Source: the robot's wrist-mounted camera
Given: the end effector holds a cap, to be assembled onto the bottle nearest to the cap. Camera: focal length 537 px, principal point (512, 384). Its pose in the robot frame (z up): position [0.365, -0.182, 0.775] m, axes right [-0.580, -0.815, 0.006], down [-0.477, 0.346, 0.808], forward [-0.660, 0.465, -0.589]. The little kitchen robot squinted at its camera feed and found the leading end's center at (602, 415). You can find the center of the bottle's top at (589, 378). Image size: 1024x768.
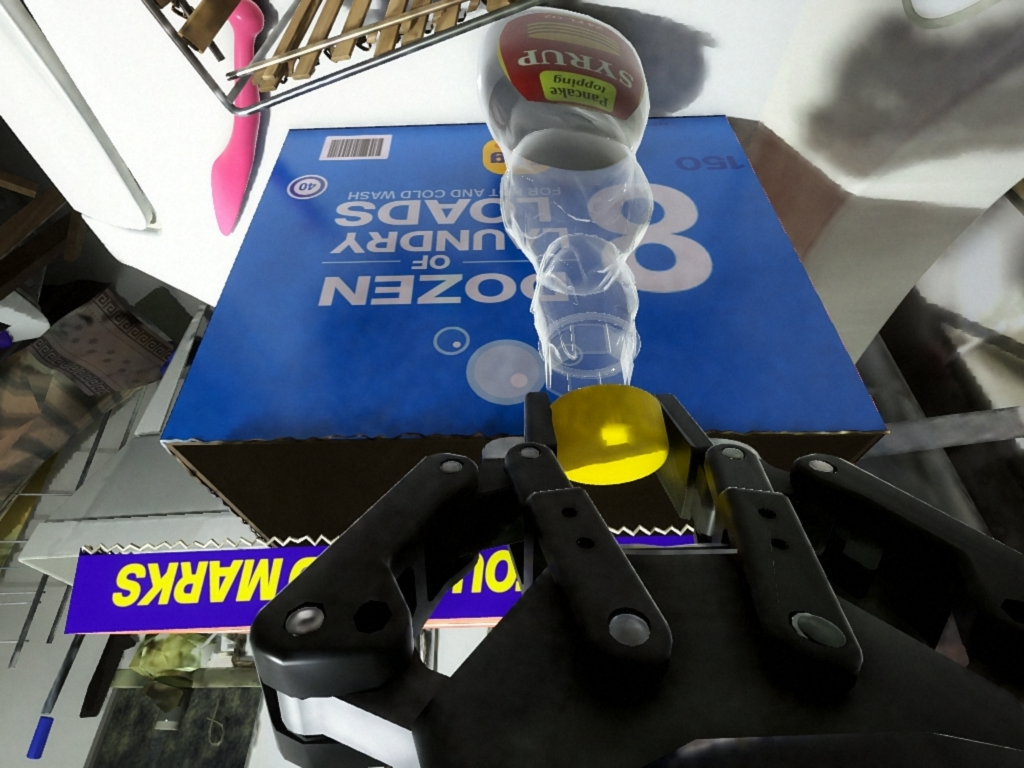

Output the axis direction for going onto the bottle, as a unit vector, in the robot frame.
[0.00, 0.00, -1.00]
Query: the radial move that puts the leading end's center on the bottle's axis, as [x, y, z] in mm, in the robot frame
[-4.8, 5.2, 0.0]
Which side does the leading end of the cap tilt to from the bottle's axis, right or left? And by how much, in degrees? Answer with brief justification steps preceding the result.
Leading end at (602, 415)
10 mm back along its center line: (606, 444)
If it were straight, that would be at (606, 444)
The difference has a component of 0.3 px right
At about 3.45 px/mm, that's 0.3 / 3.45 = 0.1 mm
Its rear end leans asin(0.1 / 10) = 1° that way, so its leading end points left
So: Left, 1°
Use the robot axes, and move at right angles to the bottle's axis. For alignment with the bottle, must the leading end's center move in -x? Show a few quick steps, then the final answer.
Move right ≈ -2.8 mm, along [-0.41, -0.91, 0.00]
Move away from the camera ≈ 6.5 mm, along [-0.91, 0.41, 0.00]
x: -2.8 × -0.41 + 6.5 × -0.91 = -4.8 mm
So: Yes
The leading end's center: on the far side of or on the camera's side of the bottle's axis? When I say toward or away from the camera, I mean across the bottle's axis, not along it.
Camera's side
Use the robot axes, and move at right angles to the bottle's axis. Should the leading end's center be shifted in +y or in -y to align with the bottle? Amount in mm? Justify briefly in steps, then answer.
Move right ≈ -2.8 mm, along [-0.41, -0.91, 0.00]
Move away from the camera ≈ 6.5 mm, along [-0.91, 0.41, 0.00]
y: -2.8 × -0.91 + 6.5 × 0.41 = 5.2 mm
So: +y, 5.2 mm
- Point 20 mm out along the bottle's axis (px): (594, 429)
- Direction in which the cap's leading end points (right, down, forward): [-0.02, -0.81, 0.58]
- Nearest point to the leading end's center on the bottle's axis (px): (594, 427)
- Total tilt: 1°
